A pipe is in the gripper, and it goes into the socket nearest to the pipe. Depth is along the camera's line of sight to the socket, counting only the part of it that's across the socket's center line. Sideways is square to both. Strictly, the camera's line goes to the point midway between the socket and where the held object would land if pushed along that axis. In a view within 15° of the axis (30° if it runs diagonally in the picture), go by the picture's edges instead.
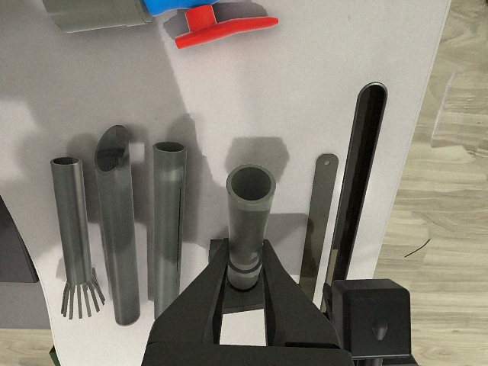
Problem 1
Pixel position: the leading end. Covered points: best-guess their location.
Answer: [243, 273]

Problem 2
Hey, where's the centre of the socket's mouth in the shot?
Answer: [242, 273]

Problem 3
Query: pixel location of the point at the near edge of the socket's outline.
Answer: [235, 290]

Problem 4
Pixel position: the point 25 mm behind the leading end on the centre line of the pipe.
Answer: [243, 264]

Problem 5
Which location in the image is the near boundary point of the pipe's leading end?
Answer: [237, 288]

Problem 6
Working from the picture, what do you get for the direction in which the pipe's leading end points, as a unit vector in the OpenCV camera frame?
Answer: [-0.03, 0.55, 0.83]

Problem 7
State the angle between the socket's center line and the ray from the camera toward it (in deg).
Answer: 19°

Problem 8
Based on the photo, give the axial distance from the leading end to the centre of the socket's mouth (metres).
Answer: 0.003 m

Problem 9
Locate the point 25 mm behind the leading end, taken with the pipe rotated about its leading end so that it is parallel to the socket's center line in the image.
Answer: [247, 262]

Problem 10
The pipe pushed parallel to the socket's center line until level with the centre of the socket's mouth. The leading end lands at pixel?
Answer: [242, 274]

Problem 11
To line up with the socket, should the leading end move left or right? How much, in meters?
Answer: 0.000 m

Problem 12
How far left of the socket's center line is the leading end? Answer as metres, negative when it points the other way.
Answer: 0.000

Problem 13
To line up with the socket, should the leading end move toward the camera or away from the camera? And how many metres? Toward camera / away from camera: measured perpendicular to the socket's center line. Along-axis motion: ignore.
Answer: 0.000 m

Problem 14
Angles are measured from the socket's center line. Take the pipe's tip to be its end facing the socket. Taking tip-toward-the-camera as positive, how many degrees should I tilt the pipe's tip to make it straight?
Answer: 5 degrees

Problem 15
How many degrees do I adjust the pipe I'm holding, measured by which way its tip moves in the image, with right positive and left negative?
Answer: -4°

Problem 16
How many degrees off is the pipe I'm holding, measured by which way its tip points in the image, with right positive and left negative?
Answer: 4°
